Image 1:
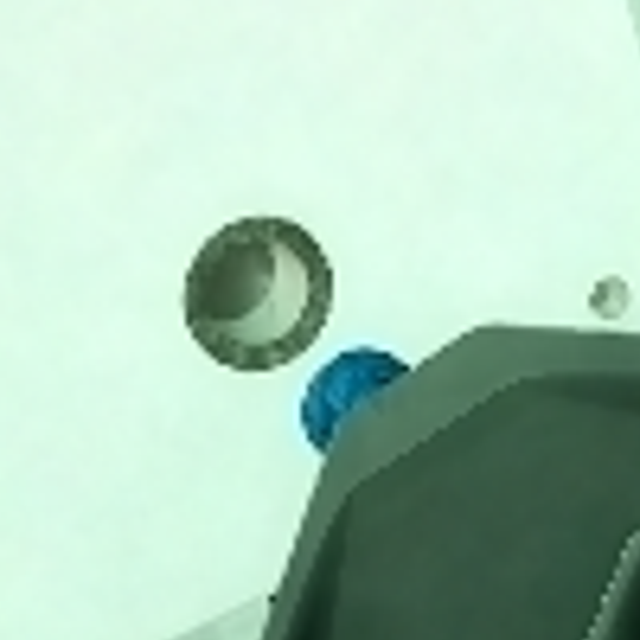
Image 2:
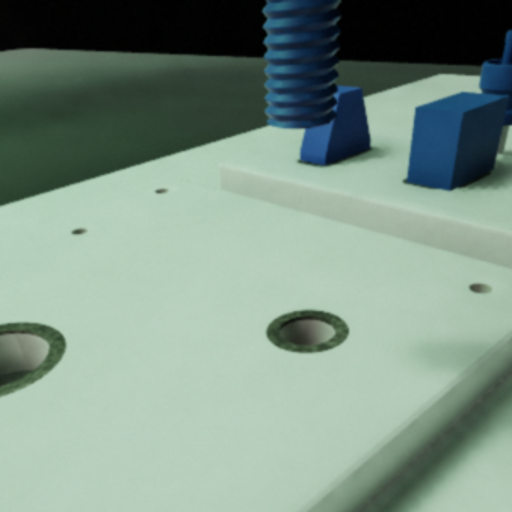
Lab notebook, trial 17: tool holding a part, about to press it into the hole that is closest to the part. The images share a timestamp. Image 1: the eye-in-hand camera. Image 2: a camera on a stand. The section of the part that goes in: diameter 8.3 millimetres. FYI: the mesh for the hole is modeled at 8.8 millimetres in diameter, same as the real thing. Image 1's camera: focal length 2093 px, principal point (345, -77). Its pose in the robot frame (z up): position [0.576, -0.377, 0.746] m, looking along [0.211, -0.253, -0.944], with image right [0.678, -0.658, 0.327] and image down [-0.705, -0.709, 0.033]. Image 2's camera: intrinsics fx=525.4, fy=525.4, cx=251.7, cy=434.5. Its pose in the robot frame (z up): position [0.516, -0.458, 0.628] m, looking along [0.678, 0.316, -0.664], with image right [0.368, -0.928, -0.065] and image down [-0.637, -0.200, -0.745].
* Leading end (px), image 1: (356, 404)
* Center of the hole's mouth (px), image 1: (259, 293)
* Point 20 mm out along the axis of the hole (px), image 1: (338, 349)
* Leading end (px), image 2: (300, 120)
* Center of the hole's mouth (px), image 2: (307, 330)
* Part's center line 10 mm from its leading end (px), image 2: (300, 9)
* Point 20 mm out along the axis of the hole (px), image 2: (307, 195)
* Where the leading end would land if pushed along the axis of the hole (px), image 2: (301, 337)
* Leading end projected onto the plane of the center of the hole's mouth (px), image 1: (236, 314)
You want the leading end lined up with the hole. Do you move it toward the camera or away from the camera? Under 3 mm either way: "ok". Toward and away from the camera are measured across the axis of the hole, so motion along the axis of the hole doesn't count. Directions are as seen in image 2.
ok
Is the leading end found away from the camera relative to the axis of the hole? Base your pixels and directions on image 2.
No
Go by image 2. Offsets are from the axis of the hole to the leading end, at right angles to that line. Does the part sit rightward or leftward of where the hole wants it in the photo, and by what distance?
Leftward, 1 mm
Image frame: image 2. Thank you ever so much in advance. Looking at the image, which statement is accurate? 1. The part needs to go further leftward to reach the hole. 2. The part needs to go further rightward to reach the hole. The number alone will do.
2
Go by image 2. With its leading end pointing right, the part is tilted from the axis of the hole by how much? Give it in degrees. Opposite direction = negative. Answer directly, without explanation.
-0.2
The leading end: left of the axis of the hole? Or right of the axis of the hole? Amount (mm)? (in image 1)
Left, 2 mm
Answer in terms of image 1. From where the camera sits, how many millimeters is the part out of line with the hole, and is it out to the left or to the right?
2 mm, to the left
